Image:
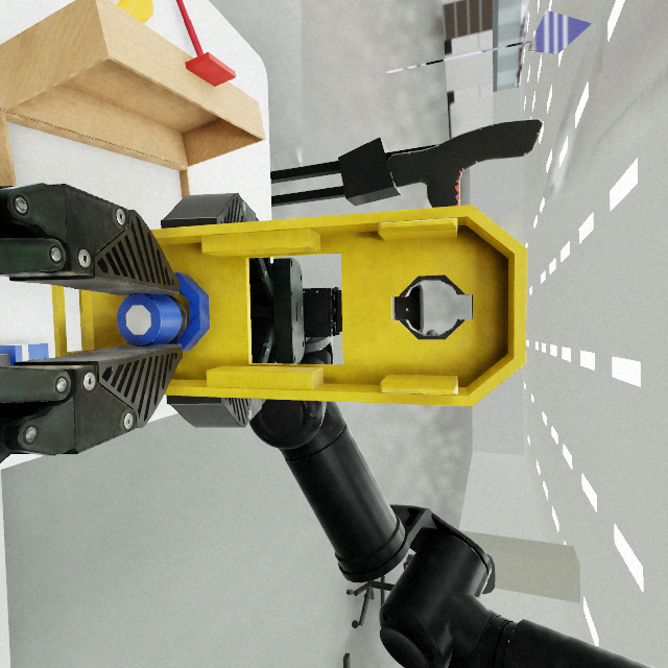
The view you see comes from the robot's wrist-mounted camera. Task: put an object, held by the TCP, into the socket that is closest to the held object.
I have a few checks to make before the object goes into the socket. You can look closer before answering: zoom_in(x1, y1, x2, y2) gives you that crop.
zoom_in(100, 230, 230, 360)
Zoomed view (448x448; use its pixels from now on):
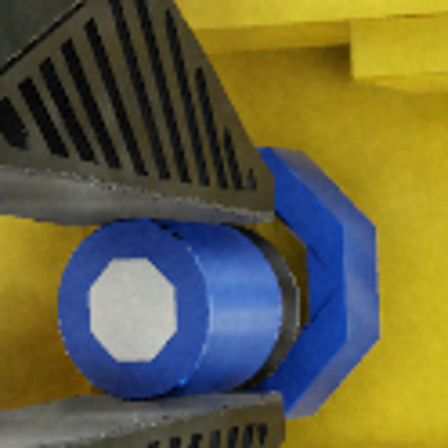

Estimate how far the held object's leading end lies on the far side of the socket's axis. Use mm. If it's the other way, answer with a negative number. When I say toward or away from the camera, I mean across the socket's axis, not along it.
-2.0

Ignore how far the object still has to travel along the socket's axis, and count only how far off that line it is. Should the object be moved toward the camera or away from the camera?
away from the camera

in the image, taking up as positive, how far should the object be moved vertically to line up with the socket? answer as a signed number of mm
+3.0 mm

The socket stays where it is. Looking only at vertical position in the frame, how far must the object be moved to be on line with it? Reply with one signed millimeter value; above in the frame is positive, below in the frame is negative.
+3.0 mm

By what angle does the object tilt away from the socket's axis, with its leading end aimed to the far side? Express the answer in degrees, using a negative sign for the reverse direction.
-1
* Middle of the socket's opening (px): (224, 284)
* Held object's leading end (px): (236, 307)
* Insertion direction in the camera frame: [0.26, -0.06, 0.96]
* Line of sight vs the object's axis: 36 deg
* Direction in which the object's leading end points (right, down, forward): [0.27, -0.05, 0.96]

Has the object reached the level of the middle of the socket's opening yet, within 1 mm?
Yes
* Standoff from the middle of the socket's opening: 0.6 mm
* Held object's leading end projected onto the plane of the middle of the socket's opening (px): (239, 306)
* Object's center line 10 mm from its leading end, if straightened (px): (186, 309)
